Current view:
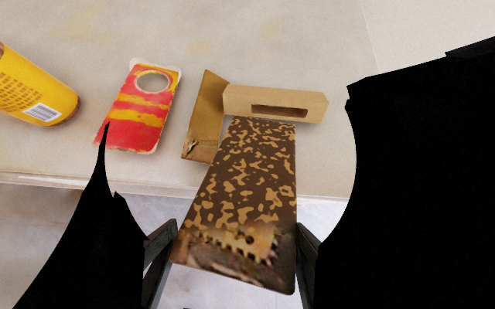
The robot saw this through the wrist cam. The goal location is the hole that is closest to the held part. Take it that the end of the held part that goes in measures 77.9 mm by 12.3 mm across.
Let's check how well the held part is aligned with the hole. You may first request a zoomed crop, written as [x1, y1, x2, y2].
[70, 19, 360, 309]
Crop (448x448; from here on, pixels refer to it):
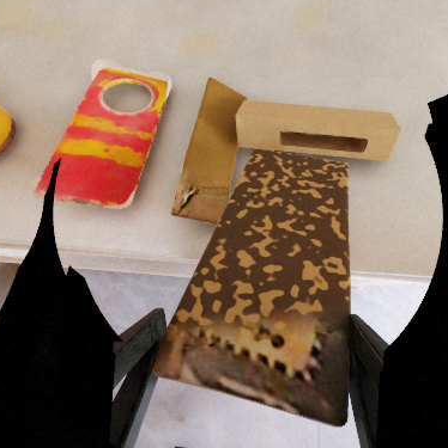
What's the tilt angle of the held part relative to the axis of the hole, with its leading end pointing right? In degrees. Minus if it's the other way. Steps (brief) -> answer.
Leading end at (299, 159)
50 mm back along its center line: (289, 202)
If it were straight, that would be at (296, 199)
The difference has a component of 7.6 px left
At about 1.49 px/mm, that's 7.6 / 1.49 = 5.1 mm
Its back end leans asin(5.1 / 50) = 6° that way, so its leading end points right
Answer: 6
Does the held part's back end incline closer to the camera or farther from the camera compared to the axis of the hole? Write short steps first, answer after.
Leading end at (299, 159)
50 mm back along its center line: (289, 202)
If it were straight, that would be at (296, 199)
The difference has a component of 3.2 px farther from the camera
At about 1.13 px/mm, that's 3.2 / 1.13 = 2.8 mm
Its back end leans asin(2.8 / 50) = 3° that way, so its leading end points closer to the camera
Answer: farther
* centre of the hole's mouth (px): (321, 141)
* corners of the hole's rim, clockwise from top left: (278, 130), (369, 139), (364, 153), (277, 144)
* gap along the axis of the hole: 29.3 mm
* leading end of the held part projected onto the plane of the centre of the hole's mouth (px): (300, 142)
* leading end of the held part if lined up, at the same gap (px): (322, 159)
